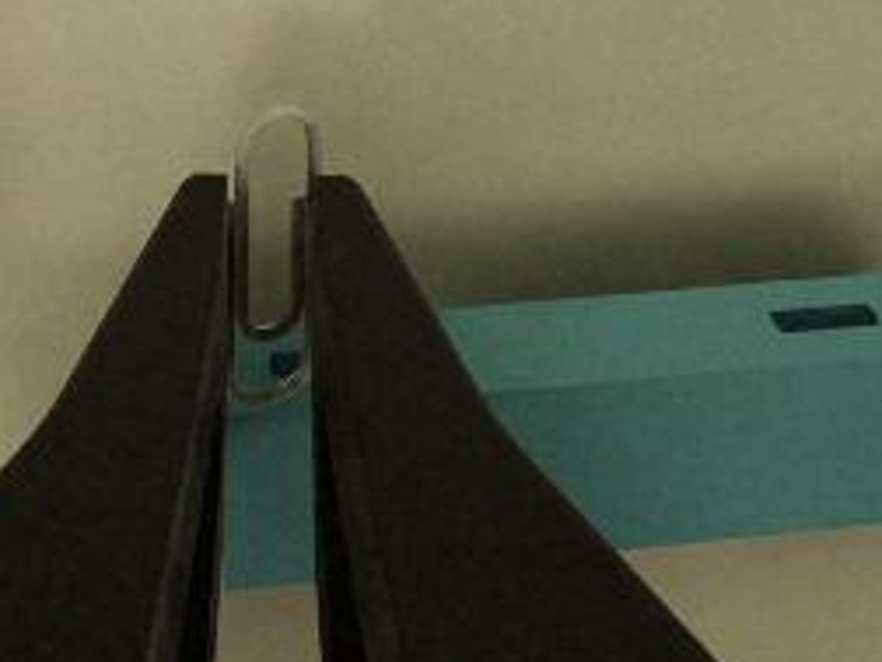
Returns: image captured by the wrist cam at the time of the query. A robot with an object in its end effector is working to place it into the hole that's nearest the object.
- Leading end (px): (269, 403)
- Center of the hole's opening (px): (325, 360)
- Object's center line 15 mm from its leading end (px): (270, 258)
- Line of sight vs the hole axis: 48°
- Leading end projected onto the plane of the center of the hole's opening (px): (269, 416)
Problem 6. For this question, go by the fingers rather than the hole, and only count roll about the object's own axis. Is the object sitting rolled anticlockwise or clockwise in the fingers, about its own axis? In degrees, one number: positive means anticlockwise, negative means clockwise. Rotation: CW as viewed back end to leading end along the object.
18
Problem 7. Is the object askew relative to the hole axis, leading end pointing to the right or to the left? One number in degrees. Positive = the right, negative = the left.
0
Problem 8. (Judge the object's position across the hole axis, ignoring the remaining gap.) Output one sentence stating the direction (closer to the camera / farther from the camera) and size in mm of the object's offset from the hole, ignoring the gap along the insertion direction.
The object is 6.1 mm closer to the camera.
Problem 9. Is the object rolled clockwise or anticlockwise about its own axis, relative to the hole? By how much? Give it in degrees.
Anticlockwise, 12°
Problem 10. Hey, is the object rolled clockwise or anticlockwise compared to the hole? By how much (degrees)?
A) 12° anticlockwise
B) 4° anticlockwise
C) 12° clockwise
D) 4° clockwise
A
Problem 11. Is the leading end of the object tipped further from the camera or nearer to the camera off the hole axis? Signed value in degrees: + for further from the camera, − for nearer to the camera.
5
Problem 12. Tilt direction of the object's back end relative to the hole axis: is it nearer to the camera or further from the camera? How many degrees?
Nearer, 5°
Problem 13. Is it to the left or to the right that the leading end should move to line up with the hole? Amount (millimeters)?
Right, 4.6 mm
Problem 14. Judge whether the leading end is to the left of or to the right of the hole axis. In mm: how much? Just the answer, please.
Left, 4.6 mm
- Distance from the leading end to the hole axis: 7.6 mm
